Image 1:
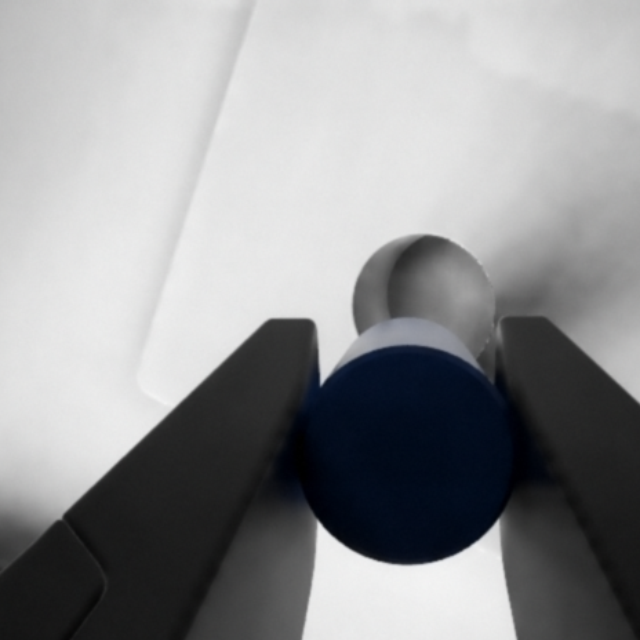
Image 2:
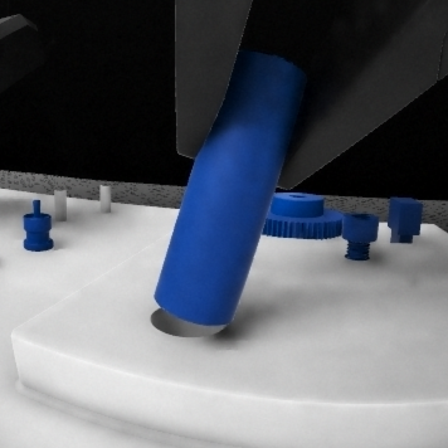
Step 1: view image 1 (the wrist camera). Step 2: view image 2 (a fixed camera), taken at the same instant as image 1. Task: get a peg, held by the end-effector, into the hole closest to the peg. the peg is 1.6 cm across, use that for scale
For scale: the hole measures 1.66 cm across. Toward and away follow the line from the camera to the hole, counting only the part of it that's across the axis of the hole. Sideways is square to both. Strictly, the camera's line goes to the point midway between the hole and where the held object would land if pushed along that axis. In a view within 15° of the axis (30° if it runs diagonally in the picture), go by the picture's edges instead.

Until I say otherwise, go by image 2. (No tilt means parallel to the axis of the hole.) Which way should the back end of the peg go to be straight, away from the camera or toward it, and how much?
Toward the camera, 5.3 degrees.

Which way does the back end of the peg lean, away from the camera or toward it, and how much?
Away from the camera, 5.3 degrees.

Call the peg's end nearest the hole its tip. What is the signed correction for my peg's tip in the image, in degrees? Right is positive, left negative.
15.4°

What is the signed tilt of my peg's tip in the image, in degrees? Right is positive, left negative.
-15.4°

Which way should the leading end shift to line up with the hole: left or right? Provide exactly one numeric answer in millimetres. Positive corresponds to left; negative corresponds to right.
0.7

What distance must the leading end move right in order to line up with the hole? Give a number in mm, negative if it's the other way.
-0.7

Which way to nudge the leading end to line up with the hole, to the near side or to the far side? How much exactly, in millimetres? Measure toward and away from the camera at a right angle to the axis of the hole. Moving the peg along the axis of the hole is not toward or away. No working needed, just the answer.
8.4 mm to the far side
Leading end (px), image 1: (407, 389)
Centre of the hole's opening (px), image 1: (422, 308)
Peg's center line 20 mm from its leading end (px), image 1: (407, 409)
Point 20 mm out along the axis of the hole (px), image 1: (370, 327)
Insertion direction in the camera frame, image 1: [0.26, -0.17, 0.95]
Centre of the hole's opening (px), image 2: (189, 318)
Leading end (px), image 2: (193, 308)
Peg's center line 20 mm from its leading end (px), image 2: (223, 211)
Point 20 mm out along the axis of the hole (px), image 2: (190, 231)
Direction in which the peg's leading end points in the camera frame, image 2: [-0.30, 0.95, -0.07]
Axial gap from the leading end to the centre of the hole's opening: 6.4 mm
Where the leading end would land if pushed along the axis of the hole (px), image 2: (192, 336)
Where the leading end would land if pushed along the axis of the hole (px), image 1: (422, 380)

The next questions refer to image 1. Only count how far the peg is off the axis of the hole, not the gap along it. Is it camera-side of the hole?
No.

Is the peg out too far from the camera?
Yes

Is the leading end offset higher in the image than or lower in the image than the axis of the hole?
Lower
